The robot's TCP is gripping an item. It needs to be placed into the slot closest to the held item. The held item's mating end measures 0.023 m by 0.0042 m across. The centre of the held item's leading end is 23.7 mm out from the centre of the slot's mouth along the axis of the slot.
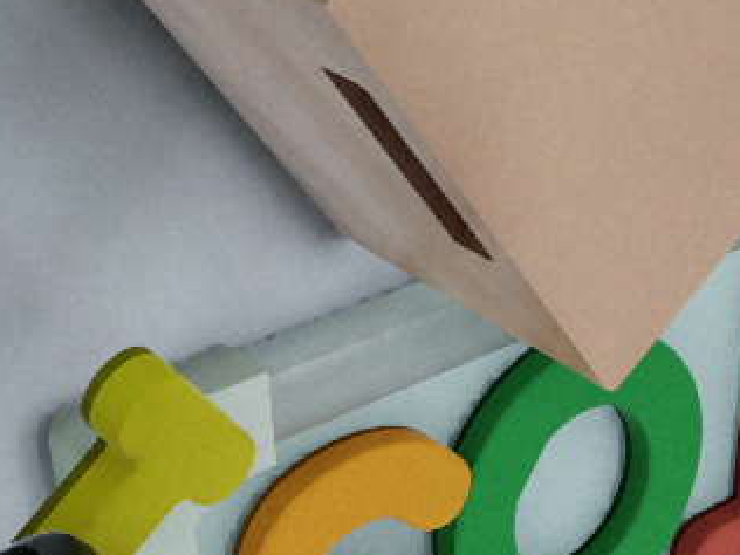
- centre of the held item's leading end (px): (208, 396)
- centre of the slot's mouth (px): (413, 170)
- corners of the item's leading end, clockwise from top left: (139, 332), (180, 365), (268, 451), (232, 422)
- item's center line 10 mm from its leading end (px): (124, 496)
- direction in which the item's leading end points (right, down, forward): [0.64, -0.76, 0.07]
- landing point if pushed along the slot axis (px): (403, 163)
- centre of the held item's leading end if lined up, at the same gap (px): (218, 404)

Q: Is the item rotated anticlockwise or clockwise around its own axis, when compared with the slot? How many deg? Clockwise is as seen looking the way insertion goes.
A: 18 degrees clockwise

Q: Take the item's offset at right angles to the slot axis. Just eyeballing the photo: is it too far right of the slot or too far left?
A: It's too far left.

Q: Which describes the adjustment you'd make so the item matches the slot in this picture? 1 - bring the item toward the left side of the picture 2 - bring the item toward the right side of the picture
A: 2
